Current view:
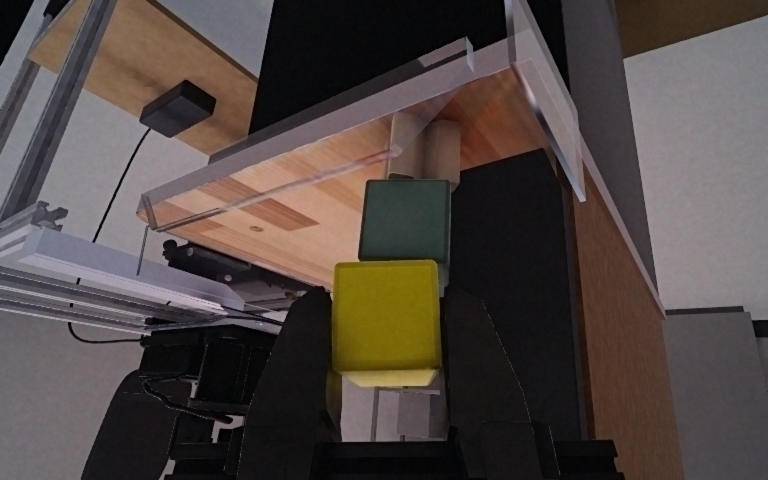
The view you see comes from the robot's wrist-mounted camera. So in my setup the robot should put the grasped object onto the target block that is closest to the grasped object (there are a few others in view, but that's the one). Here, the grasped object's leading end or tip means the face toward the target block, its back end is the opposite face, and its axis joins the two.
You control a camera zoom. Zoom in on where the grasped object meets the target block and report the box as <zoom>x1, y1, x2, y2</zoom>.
<zoom>240, 160, 490, 410</zoom>
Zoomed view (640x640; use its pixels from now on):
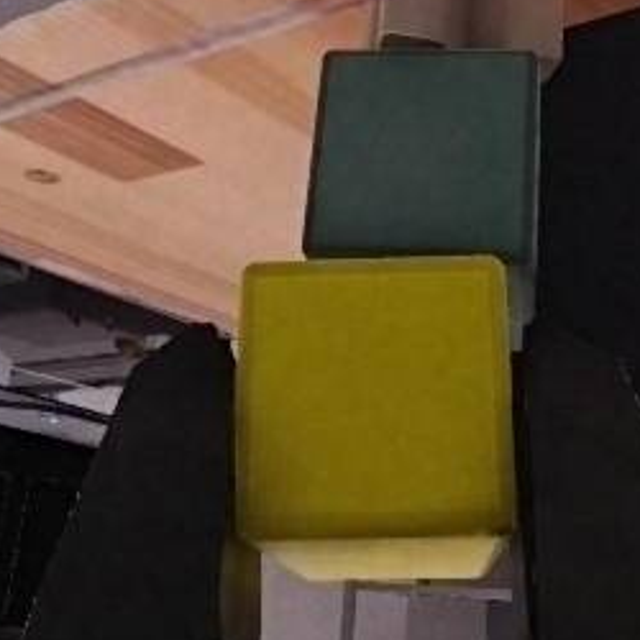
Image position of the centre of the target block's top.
[424, 293]
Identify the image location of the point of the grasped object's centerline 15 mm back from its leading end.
[384, 445]
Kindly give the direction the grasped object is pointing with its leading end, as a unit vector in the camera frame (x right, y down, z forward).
[-0.01, -0.92, 0.38]
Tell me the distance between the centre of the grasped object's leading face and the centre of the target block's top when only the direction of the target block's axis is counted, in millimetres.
6
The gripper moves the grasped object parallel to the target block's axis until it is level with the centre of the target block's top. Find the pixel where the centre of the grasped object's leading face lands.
[385, 286]
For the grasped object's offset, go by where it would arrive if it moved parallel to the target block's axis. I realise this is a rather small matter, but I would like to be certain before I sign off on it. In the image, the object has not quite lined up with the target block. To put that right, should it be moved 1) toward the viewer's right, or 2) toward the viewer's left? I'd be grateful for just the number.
1
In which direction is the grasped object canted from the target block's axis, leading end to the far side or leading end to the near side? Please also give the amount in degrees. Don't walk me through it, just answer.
1 degree to the far side
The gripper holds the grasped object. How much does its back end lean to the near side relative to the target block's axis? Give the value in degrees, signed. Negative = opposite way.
1
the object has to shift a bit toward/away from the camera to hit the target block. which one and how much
away, 2 mm
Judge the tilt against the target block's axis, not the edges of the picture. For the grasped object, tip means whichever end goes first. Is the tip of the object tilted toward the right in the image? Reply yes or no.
no
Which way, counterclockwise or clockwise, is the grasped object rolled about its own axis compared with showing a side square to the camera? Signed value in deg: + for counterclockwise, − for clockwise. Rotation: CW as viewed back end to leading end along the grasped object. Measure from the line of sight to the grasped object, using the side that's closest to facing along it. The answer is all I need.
2
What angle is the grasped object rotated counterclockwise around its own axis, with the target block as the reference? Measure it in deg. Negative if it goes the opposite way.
-5
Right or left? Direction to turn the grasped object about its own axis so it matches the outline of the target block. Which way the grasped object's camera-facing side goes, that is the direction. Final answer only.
left
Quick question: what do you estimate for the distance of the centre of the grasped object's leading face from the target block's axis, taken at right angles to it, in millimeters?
6
